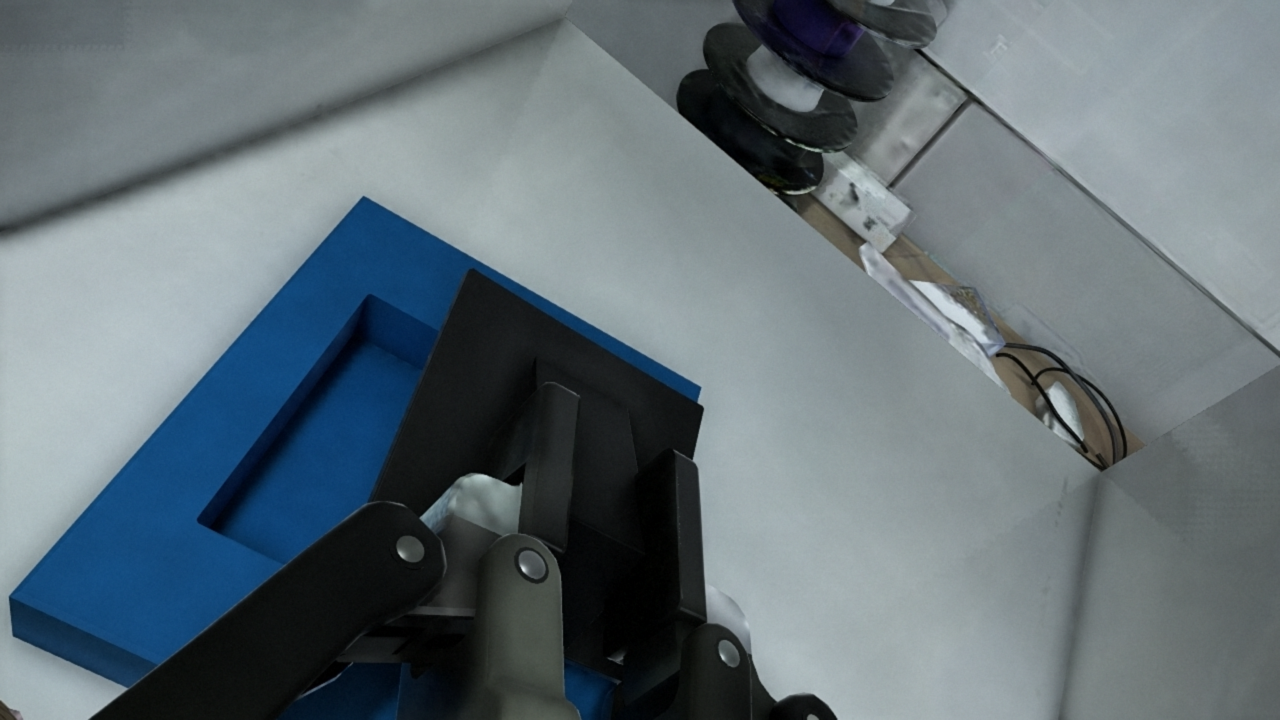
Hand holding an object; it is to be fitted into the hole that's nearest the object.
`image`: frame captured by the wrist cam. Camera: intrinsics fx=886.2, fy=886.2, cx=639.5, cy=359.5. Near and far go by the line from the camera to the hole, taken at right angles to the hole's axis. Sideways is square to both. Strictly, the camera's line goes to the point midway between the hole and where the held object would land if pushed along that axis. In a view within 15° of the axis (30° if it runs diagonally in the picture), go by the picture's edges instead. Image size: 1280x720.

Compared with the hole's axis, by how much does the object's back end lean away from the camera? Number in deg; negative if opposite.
-8
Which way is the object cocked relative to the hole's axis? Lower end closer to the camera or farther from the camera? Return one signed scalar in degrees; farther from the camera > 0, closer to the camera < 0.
8
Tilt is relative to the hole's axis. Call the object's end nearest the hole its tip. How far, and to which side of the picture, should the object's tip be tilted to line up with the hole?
14° to the right
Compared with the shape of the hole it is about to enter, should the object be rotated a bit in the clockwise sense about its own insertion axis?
Yes
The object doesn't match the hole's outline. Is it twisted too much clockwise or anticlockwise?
anticlockwise
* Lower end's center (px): [545, 477]
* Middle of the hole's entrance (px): [436, 466]
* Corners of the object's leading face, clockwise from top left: [461, 274], [693, 412], [633, 692], [336, 570]
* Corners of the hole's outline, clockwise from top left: [369, 292], [613, 426], [519, 679], [194, 521]
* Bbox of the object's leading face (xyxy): [336, 274, 693, 692]
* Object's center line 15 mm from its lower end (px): [583, 459]
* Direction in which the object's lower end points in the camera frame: [-0.59, 0.34, 0.74]
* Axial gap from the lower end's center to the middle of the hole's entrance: 13.8 mm
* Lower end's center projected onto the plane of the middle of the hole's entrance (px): [522, 508]
